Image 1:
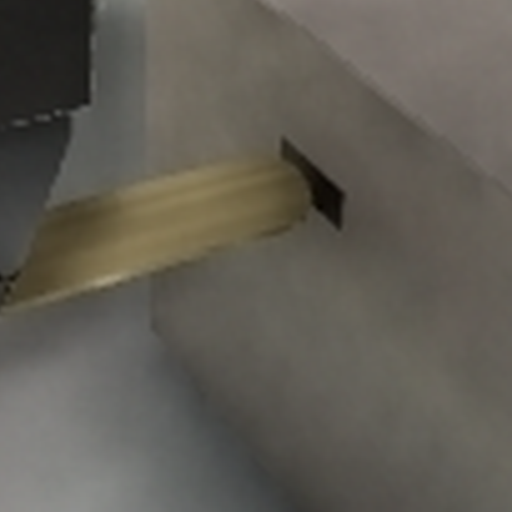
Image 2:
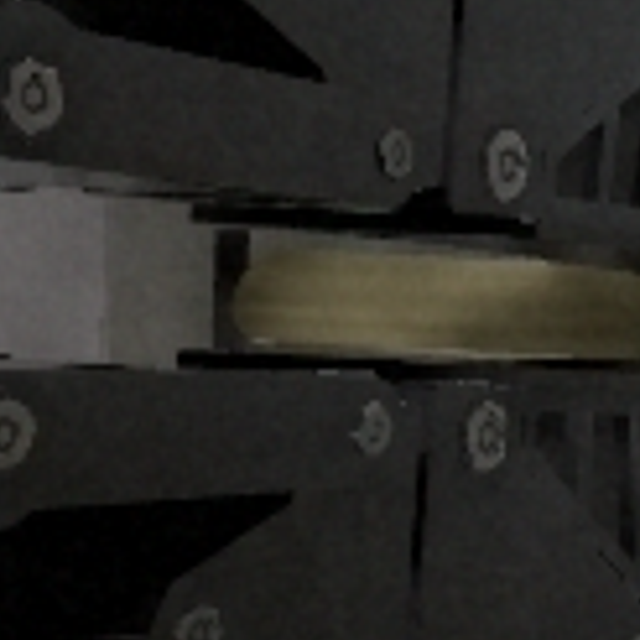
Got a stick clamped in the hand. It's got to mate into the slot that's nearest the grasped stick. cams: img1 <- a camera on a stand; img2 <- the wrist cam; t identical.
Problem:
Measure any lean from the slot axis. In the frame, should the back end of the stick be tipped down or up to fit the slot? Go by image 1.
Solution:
down
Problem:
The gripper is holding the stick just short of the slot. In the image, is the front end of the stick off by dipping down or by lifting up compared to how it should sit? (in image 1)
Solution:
down
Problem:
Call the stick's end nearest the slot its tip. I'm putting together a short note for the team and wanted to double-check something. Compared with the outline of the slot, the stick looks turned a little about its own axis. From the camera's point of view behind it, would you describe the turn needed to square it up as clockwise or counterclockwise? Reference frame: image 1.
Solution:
Counterclockwise
